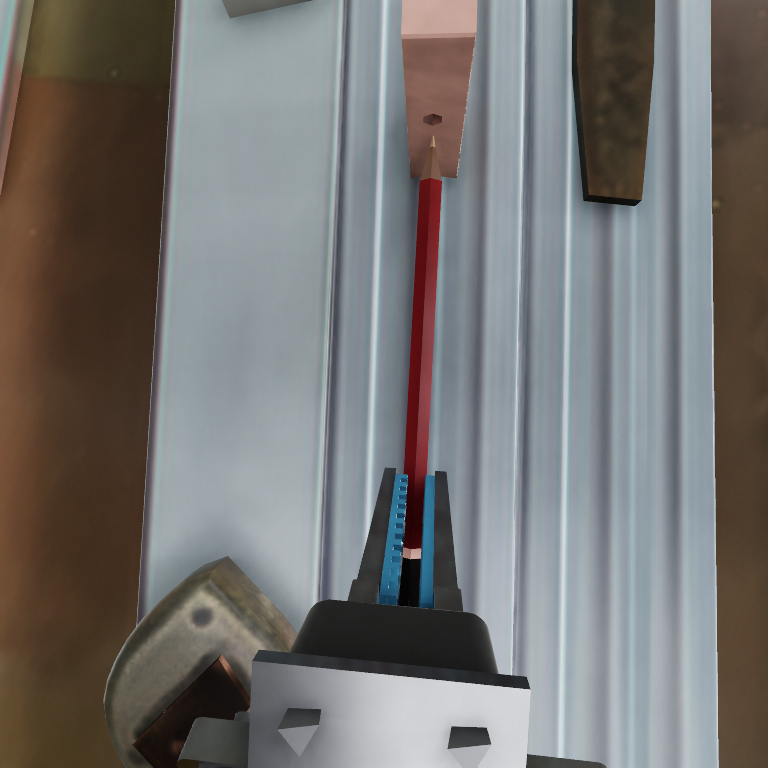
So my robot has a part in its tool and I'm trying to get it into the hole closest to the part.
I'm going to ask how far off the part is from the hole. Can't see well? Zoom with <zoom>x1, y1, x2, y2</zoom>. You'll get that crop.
<zoom>380, 80, 510, 210</zoom>
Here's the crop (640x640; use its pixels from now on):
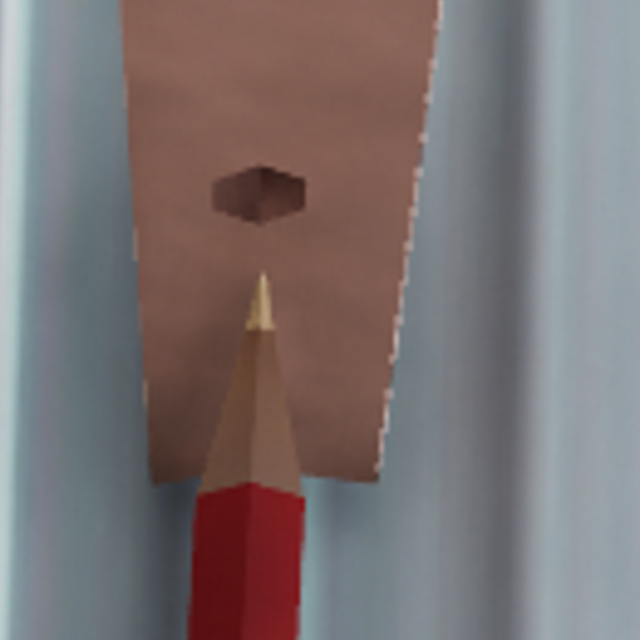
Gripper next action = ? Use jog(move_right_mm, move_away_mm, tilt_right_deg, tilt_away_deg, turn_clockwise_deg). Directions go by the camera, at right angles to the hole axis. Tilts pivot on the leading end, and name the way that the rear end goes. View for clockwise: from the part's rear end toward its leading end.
jog(-0.4, -7.4, 1, 1, 0)
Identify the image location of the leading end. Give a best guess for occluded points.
(262, 276)
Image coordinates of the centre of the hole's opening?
(259, 195)
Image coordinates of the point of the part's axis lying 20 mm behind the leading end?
(246, 570)
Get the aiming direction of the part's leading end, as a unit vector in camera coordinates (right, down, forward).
[0.06, -1.00, 0.06]
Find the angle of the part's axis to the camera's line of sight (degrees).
60°
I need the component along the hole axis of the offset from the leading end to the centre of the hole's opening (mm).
1 mm
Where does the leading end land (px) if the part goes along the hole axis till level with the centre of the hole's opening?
(263, 258)
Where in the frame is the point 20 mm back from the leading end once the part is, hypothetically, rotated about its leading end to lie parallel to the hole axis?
(252, 571)
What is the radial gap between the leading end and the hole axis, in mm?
7 mm
